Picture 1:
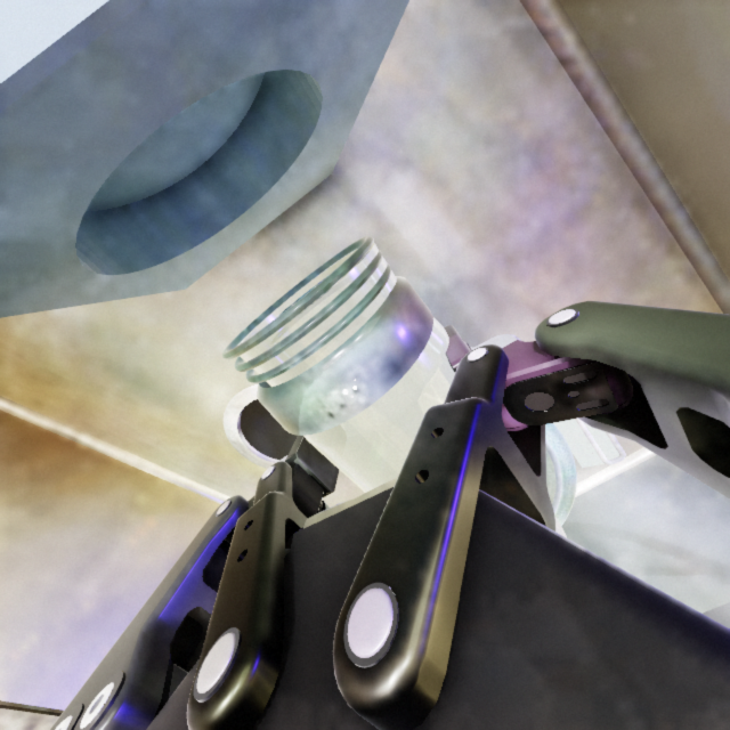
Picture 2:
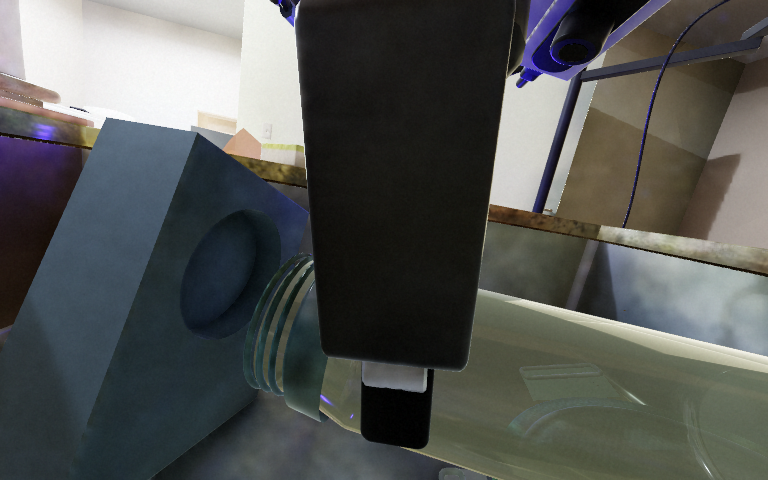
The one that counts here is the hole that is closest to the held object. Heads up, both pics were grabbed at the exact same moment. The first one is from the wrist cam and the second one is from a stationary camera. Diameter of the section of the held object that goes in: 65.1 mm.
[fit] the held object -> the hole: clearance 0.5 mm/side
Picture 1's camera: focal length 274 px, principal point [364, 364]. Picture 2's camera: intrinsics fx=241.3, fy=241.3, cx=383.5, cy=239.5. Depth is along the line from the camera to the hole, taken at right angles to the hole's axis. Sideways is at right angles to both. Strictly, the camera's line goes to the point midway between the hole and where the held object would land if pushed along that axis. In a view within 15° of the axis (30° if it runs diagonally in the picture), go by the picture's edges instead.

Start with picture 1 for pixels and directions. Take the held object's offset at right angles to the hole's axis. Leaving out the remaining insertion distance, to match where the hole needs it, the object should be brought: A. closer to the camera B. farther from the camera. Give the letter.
A

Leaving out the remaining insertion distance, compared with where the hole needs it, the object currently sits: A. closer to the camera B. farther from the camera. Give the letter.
B

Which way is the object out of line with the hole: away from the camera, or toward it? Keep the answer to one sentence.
It is out of line away from the camera.
